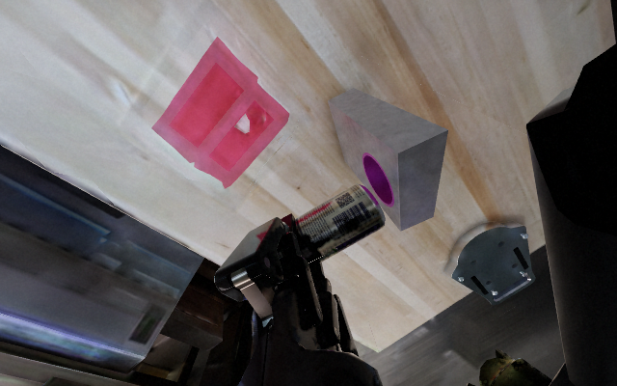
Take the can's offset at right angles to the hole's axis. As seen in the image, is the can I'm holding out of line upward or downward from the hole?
downward
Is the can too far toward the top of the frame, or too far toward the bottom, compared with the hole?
Too far toward the bottom
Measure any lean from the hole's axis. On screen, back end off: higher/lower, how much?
Lower, 5.1°
